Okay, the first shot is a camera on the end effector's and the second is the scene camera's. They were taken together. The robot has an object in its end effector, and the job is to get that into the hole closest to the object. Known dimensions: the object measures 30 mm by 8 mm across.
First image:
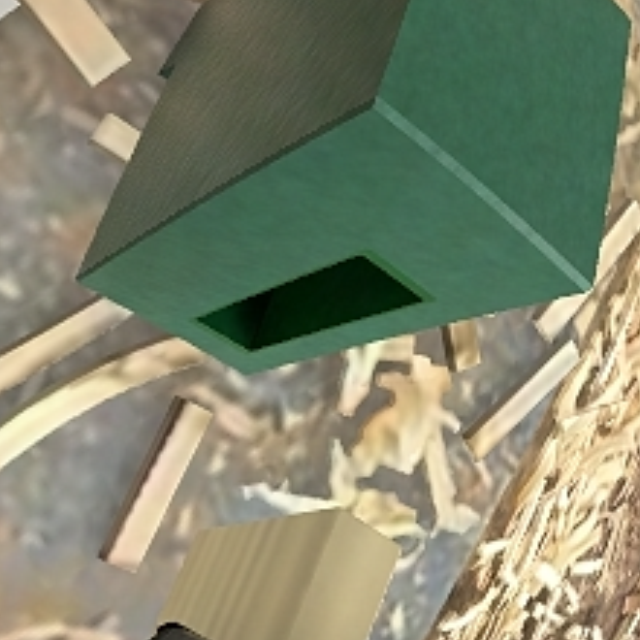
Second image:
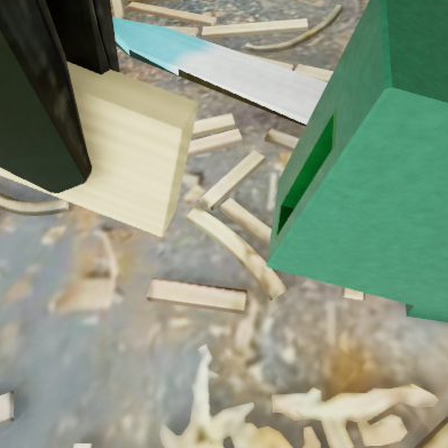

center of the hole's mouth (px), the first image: [298, 309]
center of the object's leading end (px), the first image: [288, 536]
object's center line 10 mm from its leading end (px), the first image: [251, 624]
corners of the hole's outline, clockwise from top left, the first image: [194, 319], [361, 253], [425, 301], [251, 352]
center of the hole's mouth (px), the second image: [301, 182]
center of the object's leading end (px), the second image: [178, 178]
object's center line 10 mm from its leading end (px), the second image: [128, 159]
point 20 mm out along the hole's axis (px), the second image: [204, 156]
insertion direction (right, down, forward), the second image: [0.97, 0.26, 0.04]
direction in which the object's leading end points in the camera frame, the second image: [0.93, 0.36, -0.01]
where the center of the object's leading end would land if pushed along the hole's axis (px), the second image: [299, 210]
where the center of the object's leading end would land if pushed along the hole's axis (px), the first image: [350, 340]

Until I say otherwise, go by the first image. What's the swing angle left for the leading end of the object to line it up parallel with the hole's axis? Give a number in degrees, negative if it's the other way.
+5

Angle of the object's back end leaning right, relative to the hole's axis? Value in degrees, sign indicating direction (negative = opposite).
-5

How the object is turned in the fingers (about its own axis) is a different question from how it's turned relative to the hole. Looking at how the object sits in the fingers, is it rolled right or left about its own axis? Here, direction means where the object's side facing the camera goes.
left

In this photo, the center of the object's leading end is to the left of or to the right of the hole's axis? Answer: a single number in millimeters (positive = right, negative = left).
+6.5

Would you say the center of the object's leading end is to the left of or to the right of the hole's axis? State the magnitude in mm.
6.5 mm right

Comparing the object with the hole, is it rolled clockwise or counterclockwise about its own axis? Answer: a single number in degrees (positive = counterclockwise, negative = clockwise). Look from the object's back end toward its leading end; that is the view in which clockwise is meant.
+6

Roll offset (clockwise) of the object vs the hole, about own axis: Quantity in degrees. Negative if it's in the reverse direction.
-6

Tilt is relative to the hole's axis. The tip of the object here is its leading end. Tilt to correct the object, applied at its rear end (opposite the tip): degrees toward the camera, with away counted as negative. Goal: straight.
-4°

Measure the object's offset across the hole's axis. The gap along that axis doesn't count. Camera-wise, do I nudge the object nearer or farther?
nearer

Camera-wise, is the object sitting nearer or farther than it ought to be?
farther

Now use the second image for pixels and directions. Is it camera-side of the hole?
Yes.

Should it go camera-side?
No.

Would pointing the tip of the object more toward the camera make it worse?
Yes

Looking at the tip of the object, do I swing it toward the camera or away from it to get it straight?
Away
